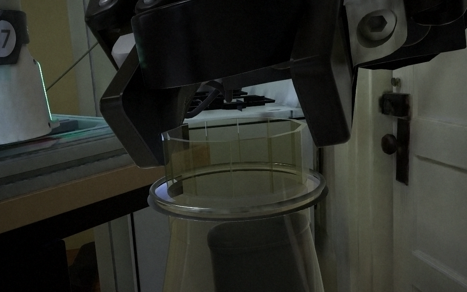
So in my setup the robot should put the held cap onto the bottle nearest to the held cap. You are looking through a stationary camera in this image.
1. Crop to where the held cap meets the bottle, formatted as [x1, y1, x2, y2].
[90, 0, 350, 260]
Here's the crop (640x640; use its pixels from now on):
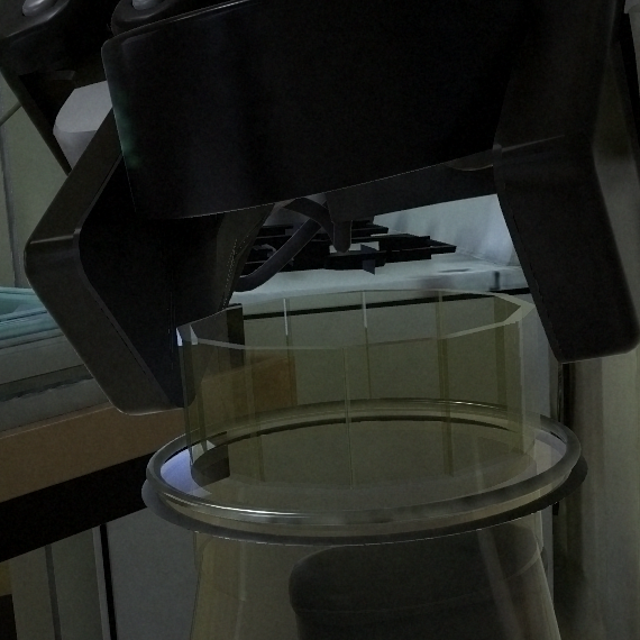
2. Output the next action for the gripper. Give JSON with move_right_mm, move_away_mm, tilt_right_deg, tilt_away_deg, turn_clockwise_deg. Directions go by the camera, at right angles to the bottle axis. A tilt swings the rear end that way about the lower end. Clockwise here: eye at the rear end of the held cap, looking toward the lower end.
{"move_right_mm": -0.3, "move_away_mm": 0.2, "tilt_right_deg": 10, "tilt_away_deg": 3, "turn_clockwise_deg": 0}
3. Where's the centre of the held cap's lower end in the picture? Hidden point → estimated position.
(348, 166)
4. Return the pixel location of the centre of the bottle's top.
(353, 314)
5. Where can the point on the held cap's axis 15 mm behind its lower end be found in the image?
(310, 6)
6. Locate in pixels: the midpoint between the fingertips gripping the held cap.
(309, 327)
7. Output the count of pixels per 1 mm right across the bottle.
10.3
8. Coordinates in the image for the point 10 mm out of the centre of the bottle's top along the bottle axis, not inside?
(347, 210)
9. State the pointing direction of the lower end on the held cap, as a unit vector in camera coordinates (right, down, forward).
[0.23, 0.94, 0.24]
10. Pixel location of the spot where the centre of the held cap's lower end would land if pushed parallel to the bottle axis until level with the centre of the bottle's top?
(357, 314)
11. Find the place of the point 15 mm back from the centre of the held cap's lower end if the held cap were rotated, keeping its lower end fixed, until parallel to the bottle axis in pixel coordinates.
(338, 2)
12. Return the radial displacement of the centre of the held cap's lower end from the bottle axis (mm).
0 mm
